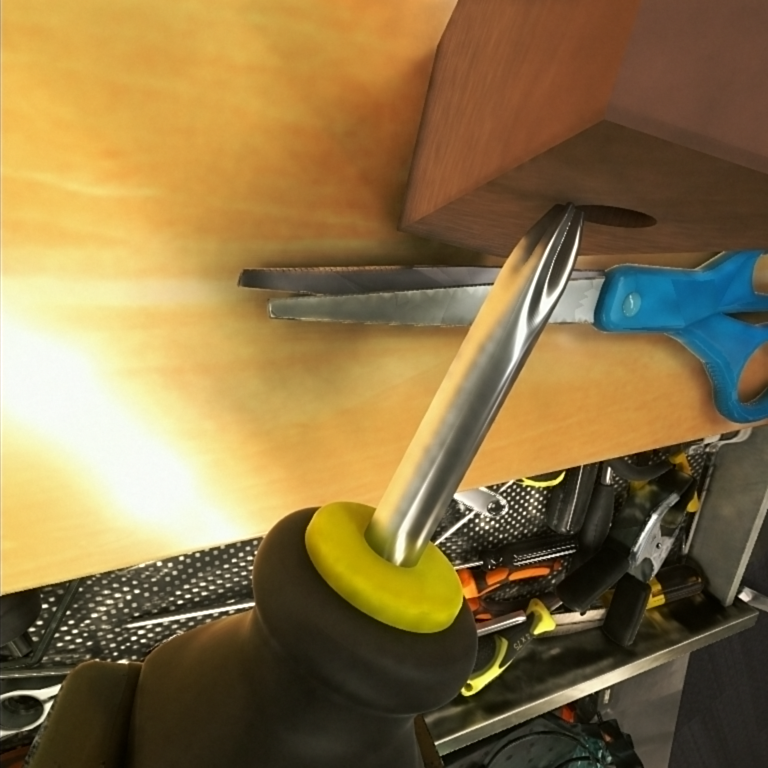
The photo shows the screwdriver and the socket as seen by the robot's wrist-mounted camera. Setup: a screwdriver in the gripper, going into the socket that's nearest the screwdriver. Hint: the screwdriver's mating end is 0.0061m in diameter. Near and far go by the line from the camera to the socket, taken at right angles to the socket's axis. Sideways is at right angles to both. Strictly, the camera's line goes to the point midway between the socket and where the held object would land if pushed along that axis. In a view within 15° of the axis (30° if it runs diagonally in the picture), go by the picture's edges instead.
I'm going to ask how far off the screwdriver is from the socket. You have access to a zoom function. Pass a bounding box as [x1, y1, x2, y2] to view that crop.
[380, 130, 750, 500]
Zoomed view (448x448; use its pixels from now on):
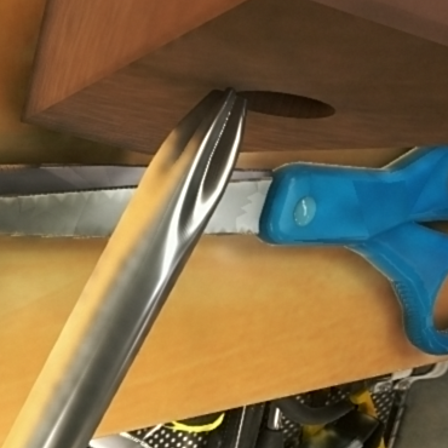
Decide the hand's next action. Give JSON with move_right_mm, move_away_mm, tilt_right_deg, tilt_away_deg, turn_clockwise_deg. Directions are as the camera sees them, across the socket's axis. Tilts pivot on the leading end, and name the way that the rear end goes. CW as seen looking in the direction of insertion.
{"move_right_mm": 3.6, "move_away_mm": 3.0, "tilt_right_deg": 10, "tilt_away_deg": 13, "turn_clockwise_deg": 0}
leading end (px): (230, 96)
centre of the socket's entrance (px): (278, 105)
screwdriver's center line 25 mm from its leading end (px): (76, 381)
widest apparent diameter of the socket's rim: 110 px
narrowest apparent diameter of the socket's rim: 24 px
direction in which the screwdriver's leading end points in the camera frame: [0.45, -0.89, -0.10]
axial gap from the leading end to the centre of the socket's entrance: 0.5 mm
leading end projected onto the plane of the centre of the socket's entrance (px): (232, 88)
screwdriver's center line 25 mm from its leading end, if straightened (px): (134, 390)
